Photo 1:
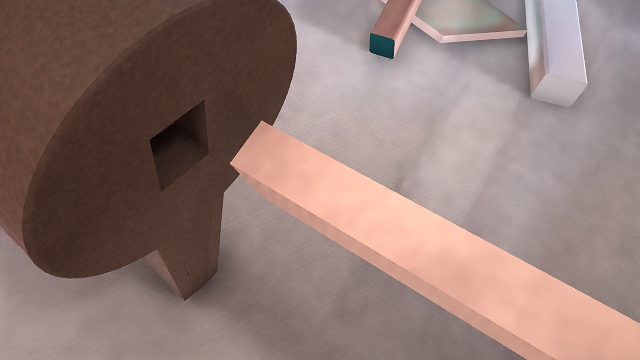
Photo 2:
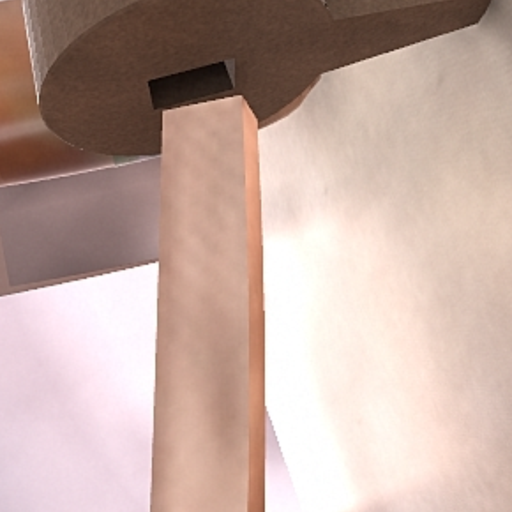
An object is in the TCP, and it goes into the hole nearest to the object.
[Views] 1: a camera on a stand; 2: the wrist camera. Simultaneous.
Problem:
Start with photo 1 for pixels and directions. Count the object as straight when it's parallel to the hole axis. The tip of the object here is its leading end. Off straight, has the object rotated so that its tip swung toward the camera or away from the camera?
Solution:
Away from the camera

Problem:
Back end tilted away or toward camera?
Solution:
toward

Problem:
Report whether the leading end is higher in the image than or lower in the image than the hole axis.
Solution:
higher

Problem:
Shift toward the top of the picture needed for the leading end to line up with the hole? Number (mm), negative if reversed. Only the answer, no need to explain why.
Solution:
-9.9

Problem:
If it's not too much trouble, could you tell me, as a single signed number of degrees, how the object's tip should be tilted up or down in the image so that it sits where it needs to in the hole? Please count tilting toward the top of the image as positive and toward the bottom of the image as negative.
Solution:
+8°

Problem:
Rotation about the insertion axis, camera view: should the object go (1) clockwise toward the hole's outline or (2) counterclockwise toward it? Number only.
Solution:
1

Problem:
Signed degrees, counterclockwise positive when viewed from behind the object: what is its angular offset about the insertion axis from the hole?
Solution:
+19

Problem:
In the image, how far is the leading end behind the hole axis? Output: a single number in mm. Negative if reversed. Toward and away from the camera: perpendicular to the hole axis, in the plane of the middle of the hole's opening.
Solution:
4.7

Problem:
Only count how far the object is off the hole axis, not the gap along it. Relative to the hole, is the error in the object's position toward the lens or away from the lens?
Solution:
Away from the lens
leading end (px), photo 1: (261, 160)
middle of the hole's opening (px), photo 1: (181, 147)
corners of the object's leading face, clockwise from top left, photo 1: (261, 120), (290, 157), (262, 196), (229, 163)
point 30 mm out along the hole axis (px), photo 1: (275, 229)
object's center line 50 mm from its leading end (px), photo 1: (446, 267)
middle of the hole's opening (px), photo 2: (192, 84)
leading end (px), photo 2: (210, 115)
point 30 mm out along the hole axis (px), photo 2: (226, 189)
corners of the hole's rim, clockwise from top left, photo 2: (147, 80), (235, 58), (234, 88), (153, 110)
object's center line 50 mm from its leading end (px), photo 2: (211, 332)
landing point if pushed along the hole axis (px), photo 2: (193, 62)
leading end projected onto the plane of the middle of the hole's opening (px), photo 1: (216, 122)

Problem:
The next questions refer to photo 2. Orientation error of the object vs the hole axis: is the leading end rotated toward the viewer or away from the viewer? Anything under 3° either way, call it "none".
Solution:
away

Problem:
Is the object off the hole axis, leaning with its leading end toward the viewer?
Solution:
no
